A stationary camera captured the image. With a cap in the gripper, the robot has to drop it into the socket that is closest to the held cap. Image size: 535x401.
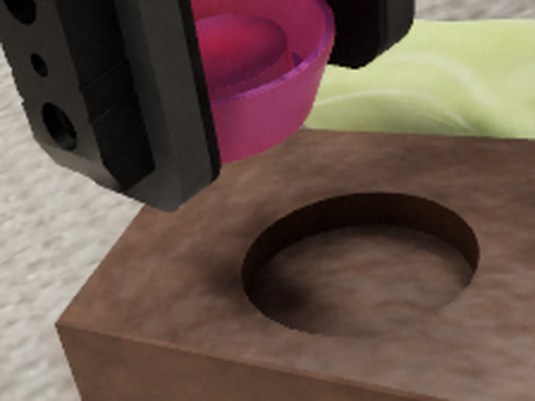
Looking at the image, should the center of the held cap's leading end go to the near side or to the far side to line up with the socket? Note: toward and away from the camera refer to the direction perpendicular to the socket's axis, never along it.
Near side
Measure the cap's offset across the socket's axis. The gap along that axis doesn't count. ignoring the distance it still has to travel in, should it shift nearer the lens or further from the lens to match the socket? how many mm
nearer the lens, 6.9 mm
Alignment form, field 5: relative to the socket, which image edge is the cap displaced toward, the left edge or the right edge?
Left edge
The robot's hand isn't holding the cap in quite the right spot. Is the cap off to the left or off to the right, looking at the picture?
It's off to the left.
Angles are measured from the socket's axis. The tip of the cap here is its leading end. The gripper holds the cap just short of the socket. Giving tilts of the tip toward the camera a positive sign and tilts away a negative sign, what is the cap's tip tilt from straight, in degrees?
-3°
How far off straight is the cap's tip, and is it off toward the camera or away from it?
3°, away from the camera
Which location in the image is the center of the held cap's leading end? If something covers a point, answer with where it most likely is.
x=219, y=111
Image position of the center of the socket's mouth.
x=354, y=259
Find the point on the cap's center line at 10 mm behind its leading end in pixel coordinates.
x=213, y=44
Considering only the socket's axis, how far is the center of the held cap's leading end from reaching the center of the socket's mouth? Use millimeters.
24.6 mm
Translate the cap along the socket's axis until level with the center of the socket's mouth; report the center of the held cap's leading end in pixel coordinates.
x=239, y=248
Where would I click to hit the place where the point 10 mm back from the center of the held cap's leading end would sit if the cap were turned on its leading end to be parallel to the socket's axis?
x=209, y=43
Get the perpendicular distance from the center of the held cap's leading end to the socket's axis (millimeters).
17.8 mm
